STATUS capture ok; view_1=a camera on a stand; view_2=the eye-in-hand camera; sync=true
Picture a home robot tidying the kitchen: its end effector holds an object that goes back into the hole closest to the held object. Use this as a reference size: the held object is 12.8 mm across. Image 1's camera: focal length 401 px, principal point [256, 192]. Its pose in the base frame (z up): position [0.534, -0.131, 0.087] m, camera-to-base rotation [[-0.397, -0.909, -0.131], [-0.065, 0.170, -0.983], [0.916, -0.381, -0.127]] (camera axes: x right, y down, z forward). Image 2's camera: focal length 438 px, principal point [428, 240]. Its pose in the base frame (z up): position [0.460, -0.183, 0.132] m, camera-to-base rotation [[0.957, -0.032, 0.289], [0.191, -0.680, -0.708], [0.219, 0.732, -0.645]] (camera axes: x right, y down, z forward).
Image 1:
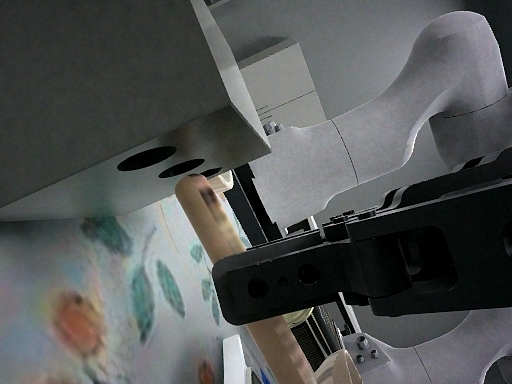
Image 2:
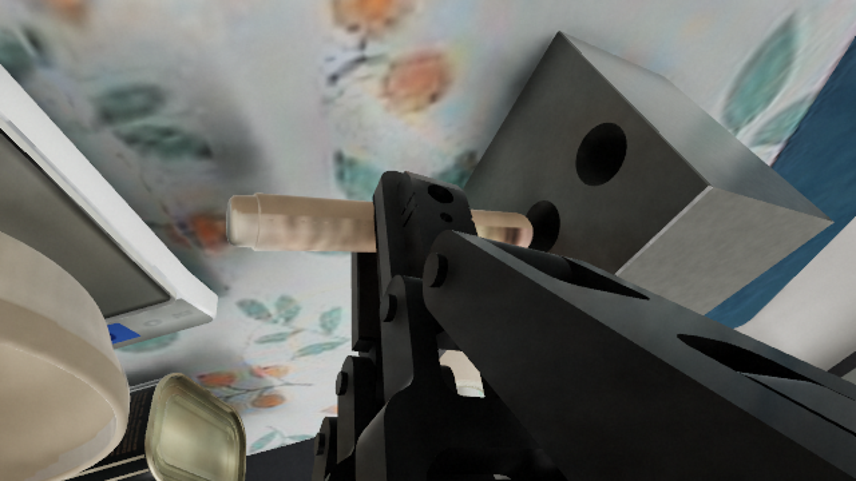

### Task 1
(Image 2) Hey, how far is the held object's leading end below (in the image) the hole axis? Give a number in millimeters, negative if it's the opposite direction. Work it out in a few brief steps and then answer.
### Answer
Leading end at [524, 233], hole at [540, 227]
Gap along the axis ≈ 2.8 mm
Pushed straight in, it lands at [531, 234]
Its miss has a component of 8.4 px down in the image
Scale that way ≈ 3.16 px/mm
Offset = 8.4 / 3.16 = 2.7 mm
So: 2.7
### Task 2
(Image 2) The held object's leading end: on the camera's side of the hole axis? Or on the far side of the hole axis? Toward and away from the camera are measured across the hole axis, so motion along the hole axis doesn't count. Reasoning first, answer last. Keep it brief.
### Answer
Image 2: leading end at [524, 233], hole at [540, 227]
Image 1: leading end at [186, 177], hole at [181, 168]
Let g be the gap along the axis, d the offset away from image 2's camera, and s the offset downward in image 2
s ≈ 2.7 mm
In image 2 it looks 4.4 mm out along the axis: 0.77 g + 0.64 d - 0.01 s = 4.4
In image 1 it looks 3.6 mm out along the axis: 0.98 g + 0.18 d + 0.12 s = 3.6
Solving: g = 2.7 mm, d = 3.7 mm
So: Far side
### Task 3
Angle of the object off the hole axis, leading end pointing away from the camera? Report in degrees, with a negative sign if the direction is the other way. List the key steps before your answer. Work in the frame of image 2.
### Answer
Leading end at [524, 233]
50 mm back along its center line: [382, 227]
If it were straight, that would be at [376, 209]
The difference has a component of 6.9 px towards the camera
At about 1.28 px/mm, that's 6.9 / 1.28 = 5.4 mm
Its rear end leans asin(5.4 / 50) = 6° that way, so its leading end points away from the camera
So: 6
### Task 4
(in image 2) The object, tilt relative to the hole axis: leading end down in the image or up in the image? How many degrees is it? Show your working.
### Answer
Leading end at [524, 233]
50 mm back along its center line: [382, 227]
If it were straight, that would be at [376, 209]
The difference has a component of 15.6 px down in the image
At about 3.8 px/mm, that's 15.6 / 3.8 = 4.1 mm
Its rear end leans asin(4.1 / 50) = 5° that way, so its leading end points up in the image
So: 5 degrees up
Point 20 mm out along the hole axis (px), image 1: [202, 221]
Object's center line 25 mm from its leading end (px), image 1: [218, 237]
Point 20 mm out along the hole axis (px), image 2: [487, 218]
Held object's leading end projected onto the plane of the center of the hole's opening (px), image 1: [183, 170]
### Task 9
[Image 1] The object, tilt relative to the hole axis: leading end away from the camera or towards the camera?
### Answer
Away
